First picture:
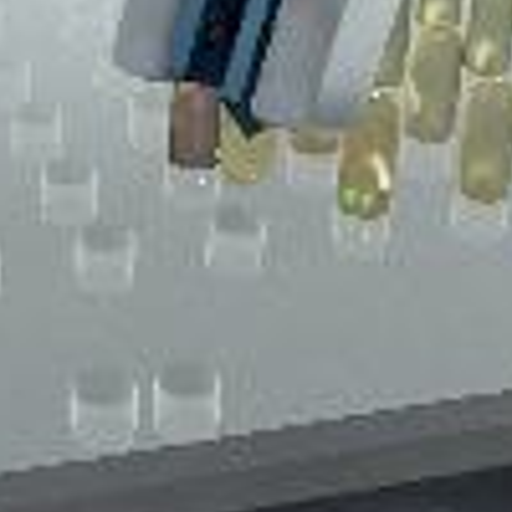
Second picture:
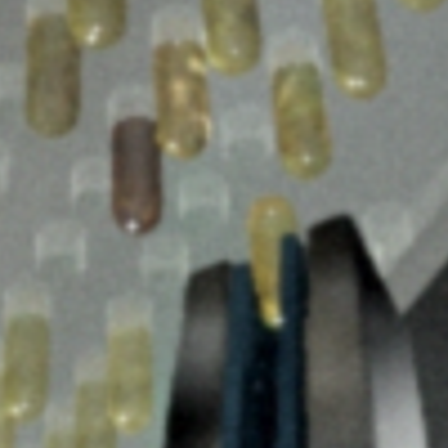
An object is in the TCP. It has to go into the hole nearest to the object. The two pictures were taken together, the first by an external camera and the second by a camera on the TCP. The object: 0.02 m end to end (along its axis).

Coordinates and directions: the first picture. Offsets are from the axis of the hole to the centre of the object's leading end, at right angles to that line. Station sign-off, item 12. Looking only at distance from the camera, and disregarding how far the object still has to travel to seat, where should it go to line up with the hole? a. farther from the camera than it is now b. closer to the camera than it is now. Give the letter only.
a
